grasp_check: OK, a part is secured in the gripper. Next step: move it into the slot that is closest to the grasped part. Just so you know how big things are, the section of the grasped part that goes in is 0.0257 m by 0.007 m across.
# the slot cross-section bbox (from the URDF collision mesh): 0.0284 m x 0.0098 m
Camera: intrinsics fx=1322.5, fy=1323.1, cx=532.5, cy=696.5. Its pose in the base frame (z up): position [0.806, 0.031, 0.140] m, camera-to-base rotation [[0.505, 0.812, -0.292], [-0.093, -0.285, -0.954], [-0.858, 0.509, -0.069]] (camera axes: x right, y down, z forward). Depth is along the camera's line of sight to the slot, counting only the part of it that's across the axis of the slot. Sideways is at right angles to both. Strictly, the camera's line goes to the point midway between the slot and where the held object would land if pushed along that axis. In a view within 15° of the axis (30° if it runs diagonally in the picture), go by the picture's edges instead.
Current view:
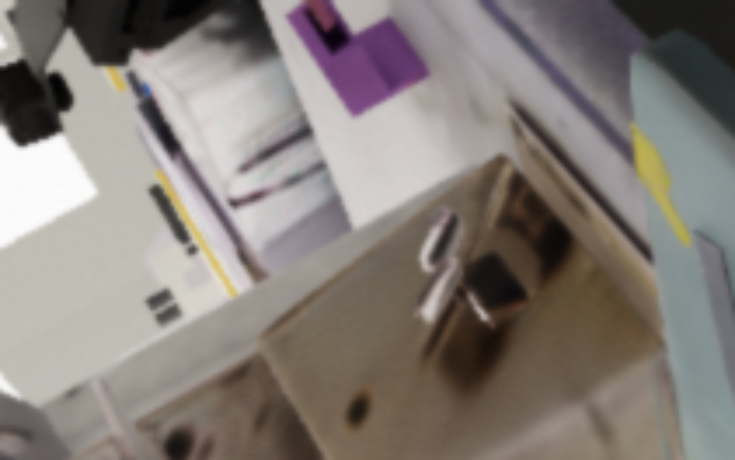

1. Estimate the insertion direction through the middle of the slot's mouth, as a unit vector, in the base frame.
[0.02, -0.98, -0.21]

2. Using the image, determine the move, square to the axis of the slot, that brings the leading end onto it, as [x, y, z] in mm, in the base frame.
[0.7, -0.3, 1.6]

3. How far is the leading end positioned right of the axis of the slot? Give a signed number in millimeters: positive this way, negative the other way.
1.6

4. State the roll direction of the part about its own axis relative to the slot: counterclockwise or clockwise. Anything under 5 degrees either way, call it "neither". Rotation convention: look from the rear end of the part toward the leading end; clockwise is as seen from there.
neither

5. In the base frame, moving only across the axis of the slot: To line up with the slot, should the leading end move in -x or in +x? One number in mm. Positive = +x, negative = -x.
0.7
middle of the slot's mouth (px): [326, 25]
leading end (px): [325, 17]
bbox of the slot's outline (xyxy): [305, 1, 347, 51]
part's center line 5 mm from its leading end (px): [320, 10]
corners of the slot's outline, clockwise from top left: [305, 13], [321, 1], [347, 38], [331, 51]
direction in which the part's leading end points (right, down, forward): [0.29, 0.19, 0.94]
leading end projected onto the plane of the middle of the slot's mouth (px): [328, 23]
